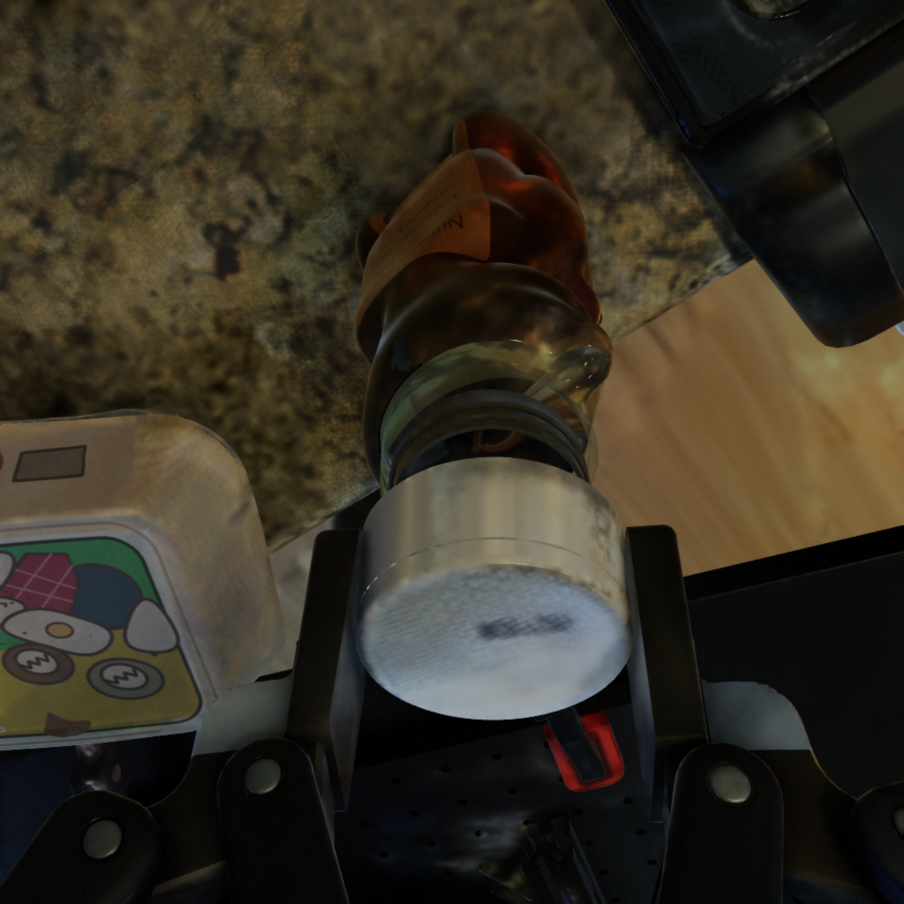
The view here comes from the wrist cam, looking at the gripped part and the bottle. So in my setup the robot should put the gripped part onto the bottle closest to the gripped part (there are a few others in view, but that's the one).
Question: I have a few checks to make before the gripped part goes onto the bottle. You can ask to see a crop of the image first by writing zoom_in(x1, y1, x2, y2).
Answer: zoom_in(280, 320, 710, 750)
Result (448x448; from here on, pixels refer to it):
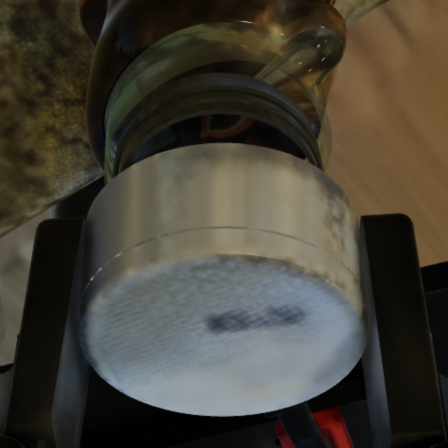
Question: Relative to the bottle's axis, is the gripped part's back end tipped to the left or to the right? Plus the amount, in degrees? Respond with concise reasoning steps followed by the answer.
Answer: Leading end at [221, 237]
10 mm back along its center line: [222, 291]
If it were straight, that would be at [223, 280]
The difference has a component of 2.1 px to the left
At about 7.03 px/mm, that's 2.1 / 7.03 = 0.3 mm
Its back end leans asin(0.3 / 10) = 2° that way, so its leading end points to the right
Final answer: 2 degrees left
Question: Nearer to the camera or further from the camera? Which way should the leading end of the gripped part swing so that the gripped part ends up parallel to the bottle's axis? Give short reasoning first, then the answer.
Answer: If it were straight, the gripped part would be seen about 38° from end-on
It's seen about 50° from end-on
Its back end leans 50 - 38 = 12° further from the camera, so its leading end points nearer to the camera
Final answer: further
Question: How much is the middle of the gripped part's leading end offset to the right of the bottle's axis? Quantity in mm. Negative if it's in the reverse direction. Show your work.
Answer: Leading end at [221, 237], bottle at [218, 197]
Gap along the axis ≈ 12.7 mm
Pushed straight on, it lands at [218, 189]
Its miss has a component of 0.2 px to the left
Scale that way ≈ 6.21 px/mm
Offset = 0.2 / 6.21 = 0.0 mm
Final answer: 0.0
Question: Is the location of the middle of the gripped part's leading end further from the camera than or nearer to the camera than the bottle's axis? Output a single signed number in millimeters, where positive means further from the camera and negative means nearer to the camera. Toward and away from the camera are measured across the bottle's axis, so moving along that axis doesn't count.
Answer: -1.6
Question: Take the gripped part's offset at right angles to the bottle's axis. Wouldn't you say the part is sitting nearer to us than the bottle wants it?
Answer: Yes
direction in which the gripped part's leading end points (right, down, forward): [0.01, -0.70, 0.71]
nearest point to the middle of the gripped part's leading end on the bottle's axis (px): [221, 245]
